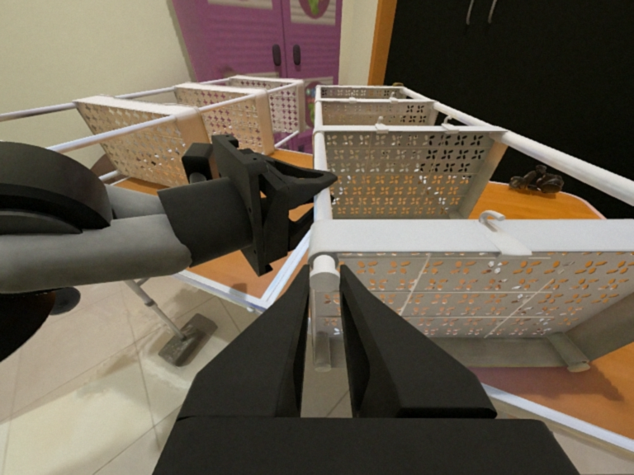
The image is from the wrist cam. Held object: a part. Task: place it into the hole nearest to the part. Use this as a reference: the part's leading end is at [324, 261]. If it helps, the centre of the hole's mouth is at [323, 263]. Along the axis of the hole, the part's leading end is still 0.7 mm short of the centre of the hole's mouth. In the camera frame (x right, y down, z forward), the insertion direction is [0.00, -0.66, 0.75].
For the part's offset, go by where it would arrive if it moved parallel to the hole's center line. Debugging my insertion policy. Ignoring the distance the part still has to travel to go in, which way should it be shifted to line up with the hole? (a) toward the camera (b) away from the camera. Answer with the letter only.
b
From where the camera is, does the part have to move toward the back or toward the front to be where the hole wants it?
back
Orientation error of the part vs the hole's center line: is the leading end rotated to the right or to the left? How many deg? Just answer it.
0°
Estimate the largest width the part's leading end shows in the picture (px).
21
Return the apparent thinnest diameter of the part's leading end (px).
14
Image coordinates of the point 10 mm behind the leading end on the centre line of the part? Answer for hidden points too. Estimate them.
[324, 274]
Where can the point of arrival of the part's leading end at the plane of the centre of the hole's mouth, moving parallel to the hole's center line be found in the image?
[324, 260]
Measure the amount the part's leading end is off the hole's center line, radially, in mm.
2.2
